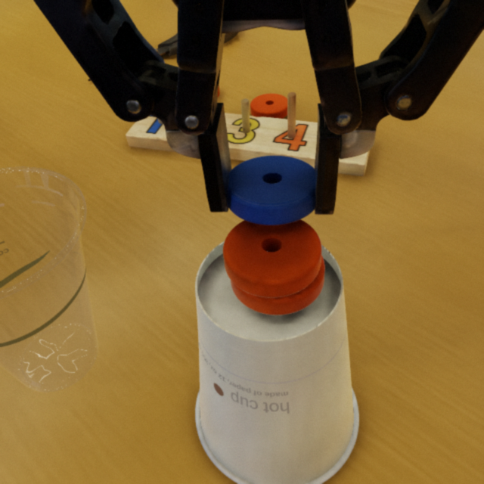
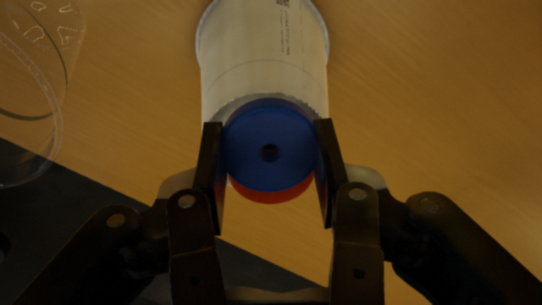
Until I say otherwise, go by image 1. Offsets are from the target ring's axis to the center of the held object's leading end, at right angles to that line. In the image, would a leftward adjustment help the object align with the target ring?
Yes
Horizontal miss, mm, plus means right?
1.2 mm
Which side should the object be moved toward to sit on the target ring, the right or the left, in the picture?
left
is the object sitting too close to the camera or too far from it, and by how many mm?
too far from the camera, 21.5 mm
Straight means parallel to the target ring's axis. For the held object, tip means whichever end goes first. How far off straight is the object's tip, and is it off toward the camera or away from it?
6°, toward the camera
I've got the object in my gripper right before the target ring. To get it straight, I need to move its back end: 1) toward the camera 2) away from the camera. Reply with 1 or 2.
1
